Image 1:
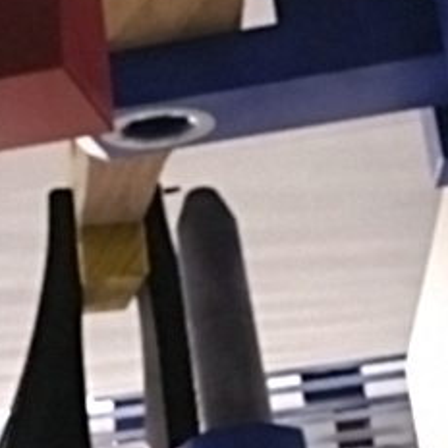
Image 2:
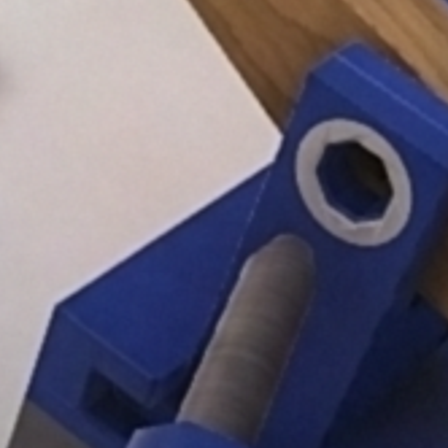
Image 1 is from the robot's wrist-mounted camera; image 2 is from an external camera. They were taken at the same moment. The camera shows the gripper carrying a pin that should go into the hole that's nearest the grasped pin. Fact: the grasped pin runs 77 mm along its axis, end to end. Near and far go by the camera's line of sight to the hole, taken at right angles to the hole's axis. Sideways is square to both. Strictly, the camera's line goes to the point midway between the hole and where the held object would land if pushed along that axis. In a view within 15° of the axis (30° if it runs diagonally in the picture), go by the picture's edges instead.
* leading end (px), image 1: (201, 194)
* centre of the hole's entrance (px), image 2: (353, 182)
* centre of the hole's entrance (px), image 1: (157, 128)

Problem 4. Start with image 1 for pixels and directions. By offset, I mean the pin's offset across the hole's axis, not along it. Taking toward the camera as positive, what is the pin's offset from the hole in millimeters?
0.8 mm

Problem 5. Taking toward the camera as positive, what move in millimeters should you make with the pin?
-0.8 mm
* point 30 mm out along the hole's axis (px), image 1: (187, 356)

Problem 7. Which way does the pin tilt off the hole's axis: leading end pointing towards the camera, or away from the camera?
away

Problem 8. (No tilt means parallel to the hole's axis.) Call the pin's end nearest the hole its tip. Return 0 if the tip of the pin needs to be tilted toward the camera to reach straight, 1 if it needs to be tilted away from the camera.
0
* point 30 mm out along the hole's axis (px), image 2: (192, 298)

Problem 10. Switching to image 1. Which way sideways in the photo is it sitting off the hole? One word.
right

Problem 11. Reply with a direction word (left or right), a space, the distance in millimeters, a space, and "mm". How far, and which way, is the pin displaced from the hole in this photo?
right 4.5 mm
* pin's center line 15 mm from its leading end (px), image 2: (254, 340)
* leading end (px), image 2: (292, 249)
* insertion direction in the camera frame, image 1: [-0.13, -0.96, 0.25]
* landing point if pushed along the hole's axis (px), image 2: (341, 213)
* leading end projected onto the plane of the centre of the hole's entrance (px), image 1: (191, 122)
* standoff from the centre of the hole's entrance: 9.9 mm
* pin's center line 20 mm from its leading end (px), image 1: (223, 332)
